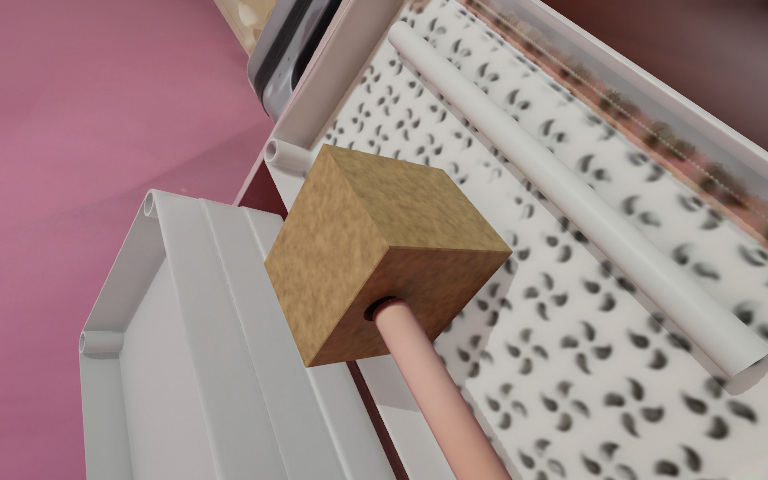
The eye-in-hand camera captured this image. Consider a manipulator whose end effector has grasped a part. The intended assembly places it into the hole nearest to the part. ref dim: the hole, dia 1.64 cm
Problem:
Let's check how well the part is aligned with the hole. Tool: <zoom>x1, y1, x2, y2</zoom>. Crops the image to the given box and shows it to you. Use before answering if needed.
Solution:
<zoom>320, 240, 500, 420</zoom>
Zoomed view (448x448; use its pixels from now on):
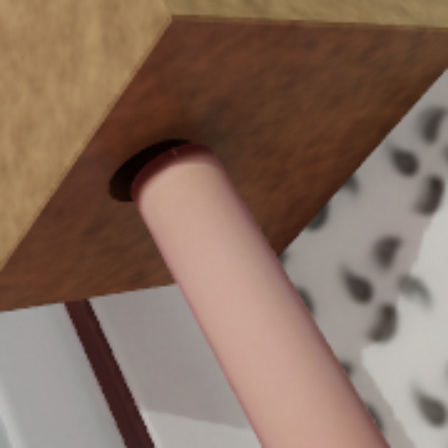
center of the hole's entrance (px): [153, 170]
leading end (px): [173, 175]
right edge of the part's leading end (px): [214, 151]
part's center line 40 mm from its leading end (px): [293, 390]
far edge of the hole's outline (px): [164, 189]
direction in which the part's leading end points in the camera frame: [-0.42, -0.67, 0.62]
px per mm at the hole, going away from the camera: 2.8
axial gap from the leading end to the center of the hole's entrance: 3 mm
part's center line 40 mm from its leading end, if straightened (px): [298, 393]
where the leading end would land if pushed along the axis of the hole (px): [166, 162]
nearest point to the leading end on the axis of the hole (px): [160, 183]
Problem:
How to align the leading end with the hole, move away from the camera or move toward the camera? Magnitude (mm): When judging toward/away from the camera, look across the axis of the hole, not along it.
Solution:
0 mm
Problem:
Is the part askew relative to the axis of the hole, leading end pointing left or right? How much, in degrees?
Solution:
right, 1°
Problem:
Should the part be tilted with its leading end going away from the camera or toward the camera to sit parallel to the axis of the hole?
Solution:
toward
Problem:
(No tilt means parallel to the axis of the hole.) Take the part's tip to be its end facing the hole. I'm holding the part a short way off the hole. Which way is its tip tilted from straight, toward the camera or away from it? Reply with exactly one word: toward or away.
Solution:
away
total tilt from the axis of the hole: 4°
